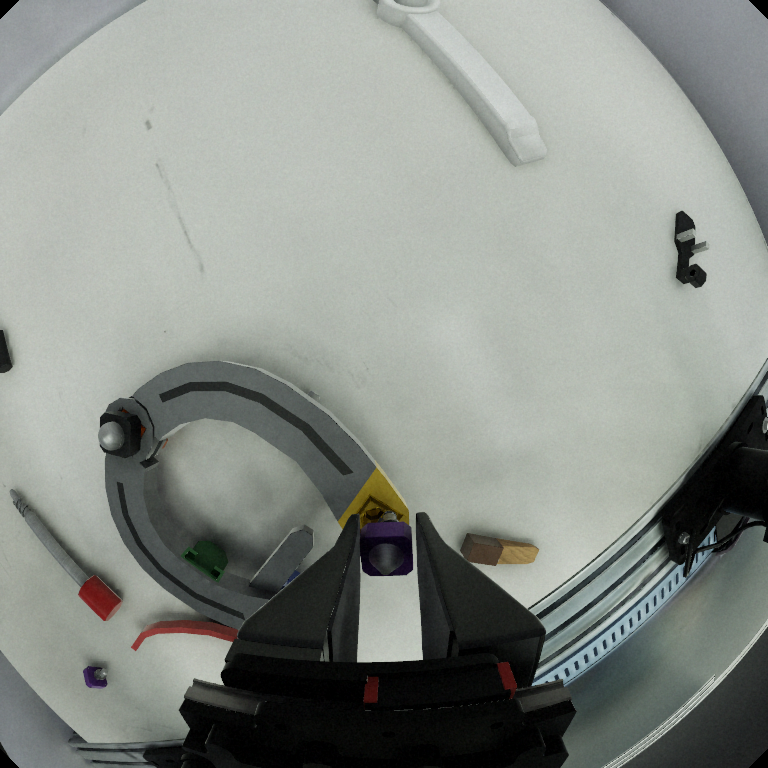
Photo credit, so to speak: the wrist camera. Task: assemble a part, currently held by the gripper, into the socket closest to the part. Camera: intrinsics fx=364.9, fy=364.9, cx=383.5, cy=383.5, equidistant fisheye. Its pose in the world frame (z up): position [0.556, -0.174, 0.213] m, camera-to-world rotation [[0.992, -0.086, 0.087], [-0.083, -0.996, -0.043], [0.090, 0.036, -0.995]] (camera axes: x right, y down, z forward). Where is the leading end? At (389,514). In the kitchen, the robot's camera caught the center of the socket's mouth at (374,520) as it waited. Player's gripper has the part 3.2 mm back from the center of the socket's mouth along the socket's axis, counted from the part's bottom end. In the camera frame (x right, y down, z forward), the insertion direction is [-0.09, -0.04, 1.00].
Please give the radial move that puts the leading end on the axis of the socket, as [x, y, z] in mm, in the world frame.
[-7.3, -3.9, 0.0]
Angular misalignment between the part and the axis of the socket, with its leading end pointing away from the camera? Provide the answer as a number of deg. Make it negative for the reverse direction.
-7
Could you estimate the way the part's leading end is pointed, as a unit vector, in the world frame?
[0.15, 0.15, -0.98]
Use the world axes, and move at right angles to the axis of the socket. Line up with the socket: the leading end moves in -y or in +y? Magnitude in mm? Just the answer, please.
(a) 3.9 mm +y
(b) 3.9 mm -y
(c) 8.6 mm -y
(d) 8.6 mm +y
b
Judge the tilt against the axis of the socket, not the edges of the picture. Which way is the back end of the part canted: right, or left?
It's canted left.
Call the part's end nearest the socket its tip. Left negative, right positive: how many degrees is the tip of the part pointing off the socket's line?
10°
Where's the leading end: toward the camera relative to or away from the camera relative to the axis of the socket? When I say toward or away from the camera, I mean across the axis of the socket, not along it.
toward
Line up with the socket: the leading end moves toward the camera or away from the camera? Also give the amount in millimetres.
away, 3.0 mm
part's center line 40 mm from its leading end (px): (385,566)
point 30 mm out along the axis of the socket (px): (379,548)
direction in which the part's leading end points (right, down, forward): [0.05, -0.19, 0.98]
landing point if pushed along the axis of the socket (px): (388,511)
